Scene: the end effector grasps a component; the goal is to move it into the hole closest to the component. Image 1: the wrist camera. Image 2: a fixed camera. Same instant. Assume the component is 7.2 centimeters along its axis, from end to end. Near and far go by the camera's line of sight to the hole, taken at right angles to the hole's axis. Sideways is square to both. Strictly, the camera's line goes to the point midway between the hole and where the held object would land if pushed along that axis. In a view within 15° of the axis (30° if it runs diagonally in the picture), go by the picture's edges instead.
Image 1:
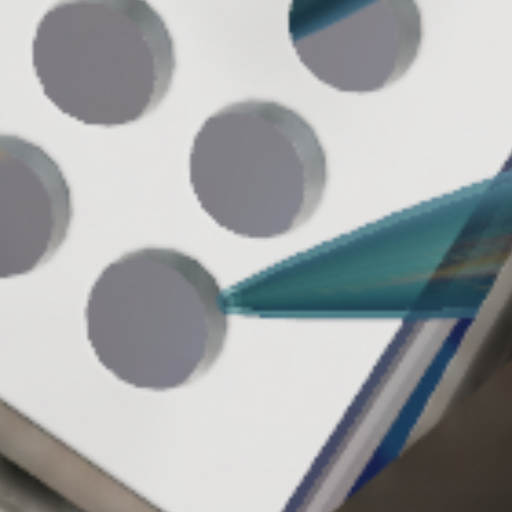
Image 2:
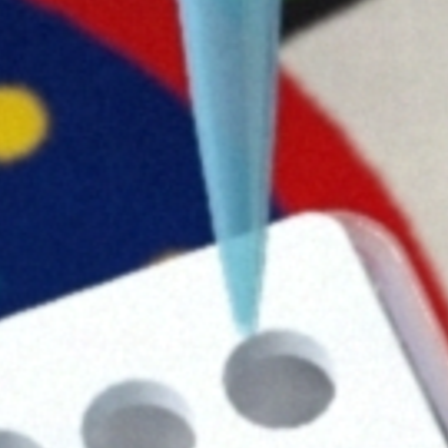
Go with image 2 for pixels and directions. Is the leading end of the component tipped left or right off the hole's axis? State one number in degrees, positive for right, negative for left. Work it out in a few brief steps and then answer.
Leading end at (246, 328)
30 mm back along its center line: (233, 64)
If it were straight, that would be at (241, 103)
The difference has a component of 7.8 px left
At about 15.61 px/mm, that's 7.8 / 15.61 = 0.5 mm
Its rear end leans asin(0.5 / 30) = 1° that way, so its leading end points right
Answer: 1
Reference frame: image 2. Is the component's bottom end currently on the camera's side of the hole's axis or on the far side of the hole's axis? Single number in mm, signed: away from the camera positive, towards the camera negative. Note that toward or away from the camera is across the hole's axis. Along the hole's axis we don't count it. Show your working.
Image 2: leading end at (246, 328), hole at (281, 378)
Image 1: leading end at (229, 301), hole at (157, 318)
Let g be the gap along the axis, d the offset away from image 2's camera, and s the offset to the right in image 2
s ≈ -2.4 mm
In image 2 it looks 3.4 mm out along the axis: 0.47 g + 0.88 d + 0.01 s = 3.4
In image 1 it looks 1.0 mm across the axis (down is positive): 0.99 d + 0.1 s = 1.0
Solving: g = 4.9 mm, d = 1.3 mm
Answer: 1.3
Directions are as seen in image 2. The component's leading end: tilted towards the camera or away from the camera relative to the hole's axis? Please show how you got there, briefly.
If it were straight, the component would be seen about 29° from end-on
It's seen about 34° from end-on
Its rear end leans 34 - 29 = 5° away from the camera, so its leading end points towards the camera
Answer: towards
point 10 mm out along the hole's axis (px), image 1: (208, 291)
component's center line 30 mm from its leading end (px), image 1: (459, 255)
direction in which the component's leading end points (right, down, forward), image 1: [-0.48, 0.09, 0.87]
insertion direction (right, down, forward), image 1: [-0.42, 0.16, 0.90]
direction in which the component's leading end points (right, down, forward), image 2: [-0.01, 0.56, 0.83]
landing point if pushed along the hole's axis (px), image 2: (247, 362)
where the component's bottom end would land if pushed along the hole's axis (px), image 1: (204, 314)
